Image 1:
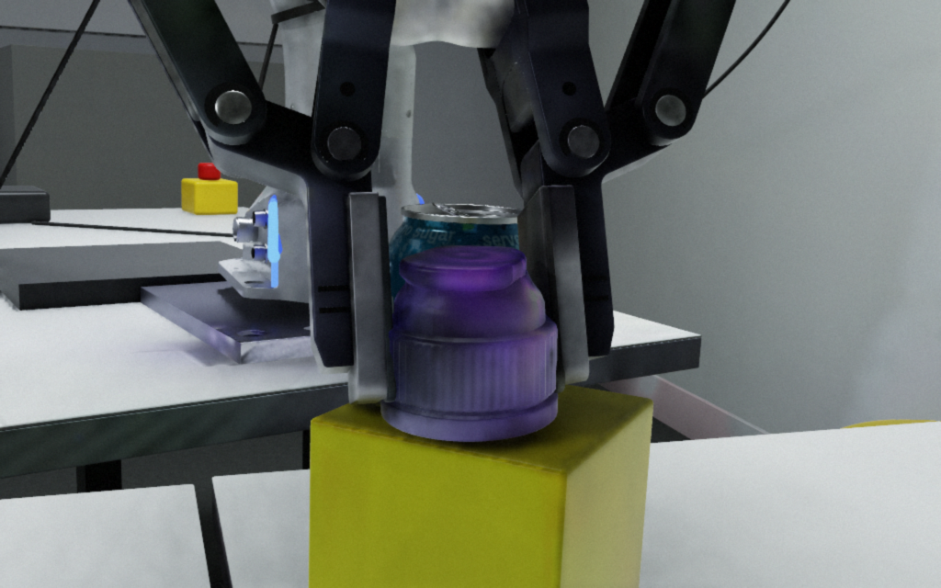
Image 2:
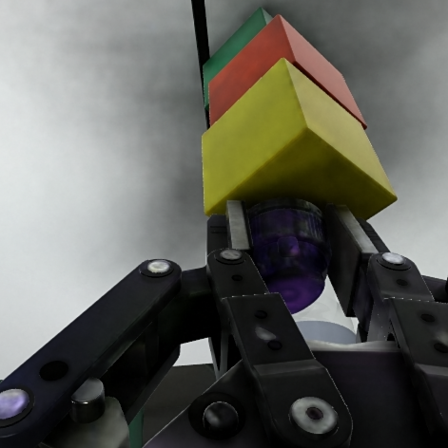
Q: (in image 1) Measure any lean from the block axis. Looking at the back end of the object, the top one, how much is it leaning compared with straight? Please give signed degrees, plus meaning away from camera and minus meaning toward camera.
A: -2°
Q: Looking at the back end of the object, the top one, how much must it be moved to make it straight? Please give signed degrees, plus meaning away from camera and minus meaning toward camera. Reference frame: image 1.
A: +2°
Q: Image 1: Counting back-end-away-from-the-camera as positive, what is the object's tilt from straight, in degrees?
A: -2 degrees
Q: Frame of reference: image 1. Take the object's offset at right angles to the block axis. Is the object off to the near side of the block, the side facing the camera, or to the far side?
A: near
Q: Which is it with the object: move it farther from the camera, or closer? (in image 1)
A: Move it farther from the camera, 9.3 mm.
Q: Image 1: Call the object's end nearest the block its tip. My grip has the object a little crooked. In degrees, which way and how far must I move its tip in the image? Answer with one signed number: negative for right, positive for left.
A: 2°
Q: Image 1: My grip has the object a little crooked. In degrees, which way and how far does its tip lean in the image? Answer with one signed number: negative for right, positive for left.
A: -2°
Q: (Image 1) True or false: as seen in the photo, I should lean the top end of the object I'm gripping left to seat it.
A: False
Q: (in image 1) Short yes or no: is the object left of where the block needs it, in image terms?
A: Yes
